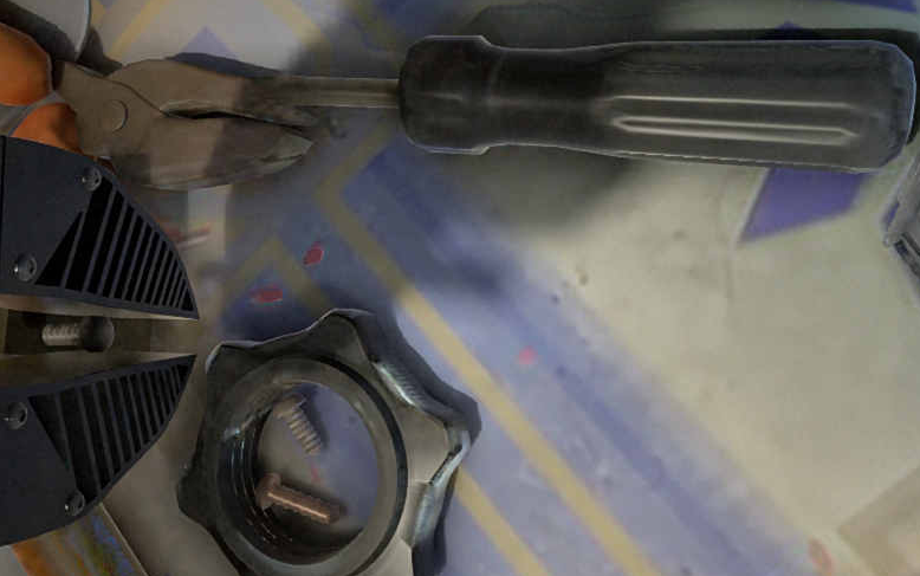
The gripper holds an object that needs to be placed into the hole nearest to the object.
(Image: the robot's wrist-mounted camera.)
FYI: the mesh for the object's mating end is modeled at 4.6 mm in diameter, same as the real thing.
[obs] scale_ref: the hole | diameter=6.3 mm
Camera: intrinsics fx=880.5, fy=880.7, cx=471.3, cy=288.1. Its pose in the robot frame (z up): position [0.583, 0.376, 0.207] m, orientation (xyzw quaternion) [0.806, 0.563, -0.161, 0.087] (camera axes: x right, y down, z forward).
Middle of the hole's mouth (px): (34, 315)
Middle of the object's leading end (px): (43, 335)
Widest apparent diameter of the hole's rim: 30 px
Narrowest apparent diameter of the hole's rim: 24 px
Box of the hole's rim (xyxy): [22, 300, 46, 329]
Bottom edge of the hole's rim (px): (34, 329)
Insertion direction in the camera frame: [-0.93, 0.02, 0.36]
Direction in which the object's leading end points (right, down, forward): [-0.94, 0.04, 0.35]
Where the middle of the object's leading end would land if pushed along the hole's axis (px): (35, 335)
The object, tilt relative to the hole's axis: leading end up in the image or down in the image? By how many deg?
1° down
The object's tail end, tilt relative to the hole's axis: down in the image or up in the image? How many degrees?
1° up
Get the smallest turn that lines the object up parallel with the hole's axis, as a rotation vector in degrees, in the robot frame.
[0, 0, -1]
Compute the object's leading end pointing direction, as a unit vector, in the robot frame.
[-0.31, -0.95, 0.01]
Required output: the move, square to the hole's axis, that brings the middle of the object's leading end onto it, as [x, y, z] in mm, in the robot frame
[-4.0, 1.4, 0.2]
